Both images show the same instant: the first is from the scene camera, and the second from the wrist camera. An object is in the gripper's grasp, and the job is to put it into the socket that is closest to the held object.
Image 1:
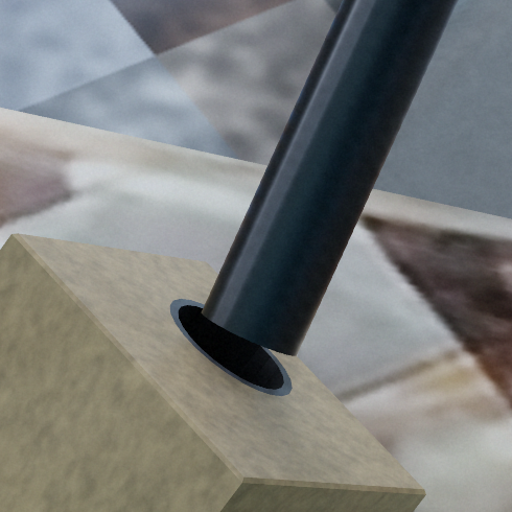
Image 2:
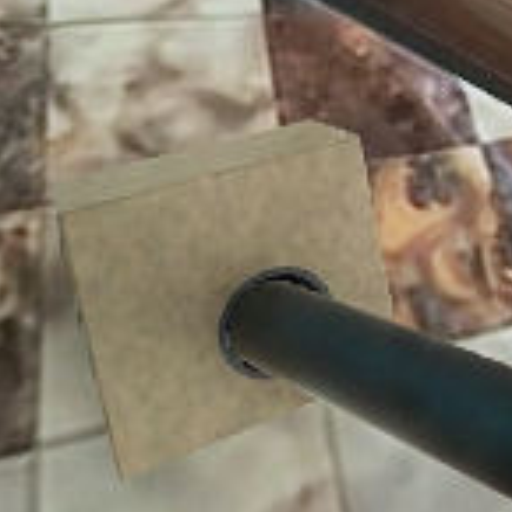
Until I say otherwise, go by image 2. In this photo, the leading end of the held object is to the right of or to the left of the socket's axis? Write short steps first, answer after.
Leading end at (267, 321), socket at (278, 323)
Gap along the axis ≈ 5.2 mm
Pushed straight in, it lands at (262, 314)
Its miss has a component of 16.7 px to the left
Scale that way ≈ 4.79 px/mm
Offset = 16.7 / 4.79 = 3.5 mm
Answer: left
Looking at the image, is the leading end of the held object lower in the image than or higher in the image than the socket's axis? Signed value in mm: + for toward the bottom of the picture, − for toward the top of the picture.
-2.7
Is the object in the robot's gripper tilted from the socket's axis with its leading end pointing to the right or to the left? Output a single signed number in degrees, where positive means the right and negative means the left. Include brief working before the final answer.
Leading end at (267, 321)
50 mm back along its center line: (415, 386)
If it were straight, that would be at (339, 409)
The difference has a component of 81.8 px to the right
At about 5.85 px/mm, that's 81.8 / 5.85 = 14.0 mm
Its rear end leans asin(14.0 / 50) = 16° that way, so its leading end points to the left
Answer: -16
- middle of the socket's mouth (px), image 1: (231, 347)
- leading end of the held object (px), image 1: (249, 333)
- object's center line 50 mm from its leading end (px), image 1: (372, 61)
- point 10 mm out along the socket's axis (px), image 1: (265, 301)
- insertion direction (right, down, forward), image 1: [-0.58, 0.78, 0.26]
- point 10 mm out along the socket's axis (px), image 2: (290, 337)
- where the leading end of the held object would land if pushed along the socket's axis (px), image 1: (231, 357)
